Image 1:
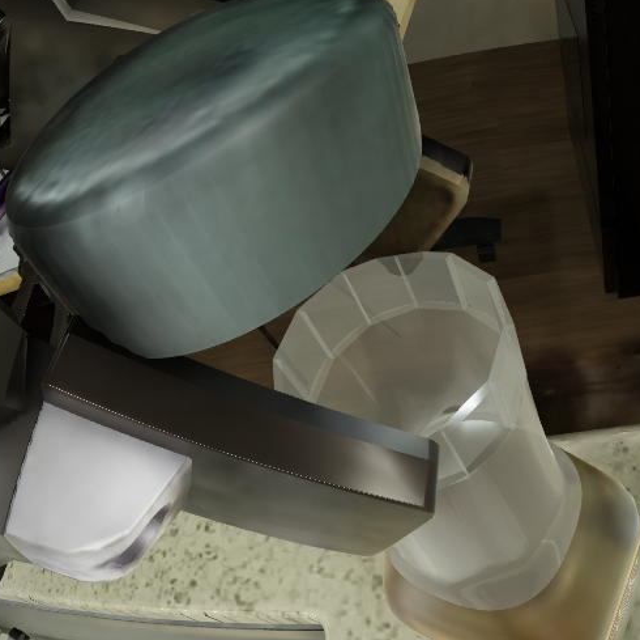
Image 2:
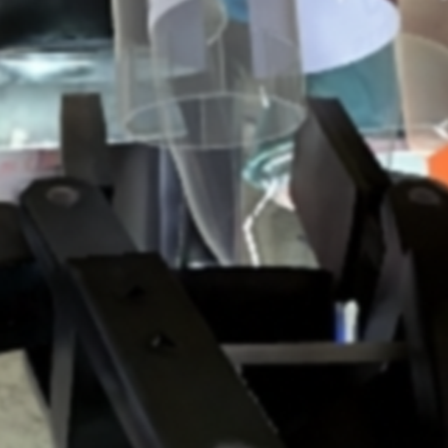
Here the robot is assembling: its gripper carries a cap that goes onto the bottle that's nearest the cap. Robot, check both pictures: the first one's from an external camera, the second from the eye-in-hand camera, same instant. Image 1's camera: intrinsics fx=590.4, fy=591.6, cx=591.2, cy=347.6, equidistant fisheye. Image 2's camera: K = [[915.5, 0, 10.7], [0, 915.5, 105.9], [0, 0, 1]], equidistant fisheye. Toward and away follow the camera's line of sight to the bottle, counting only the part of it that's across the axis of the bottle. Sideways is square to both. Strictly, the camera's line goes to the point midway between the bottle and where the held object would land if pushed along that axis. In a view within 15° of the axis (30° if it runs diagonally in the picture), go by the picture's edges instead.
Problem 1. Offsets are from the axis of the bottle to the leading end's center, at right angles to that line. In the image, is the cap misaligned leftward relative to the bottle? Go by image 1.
Yes

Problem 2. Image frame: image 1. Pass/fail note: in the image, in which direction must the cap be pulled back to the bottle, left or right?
Right

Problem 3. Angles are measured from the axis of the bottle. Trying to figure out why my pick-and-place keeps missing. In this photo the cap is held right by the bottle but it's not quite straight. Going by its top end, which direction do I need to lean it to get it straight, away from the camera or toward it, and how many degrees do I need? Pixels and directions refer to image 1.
Away from the camera, 2°

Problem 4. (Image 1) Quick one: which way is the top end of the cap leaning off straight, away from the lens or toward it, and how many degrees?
Toward the lens, 2°
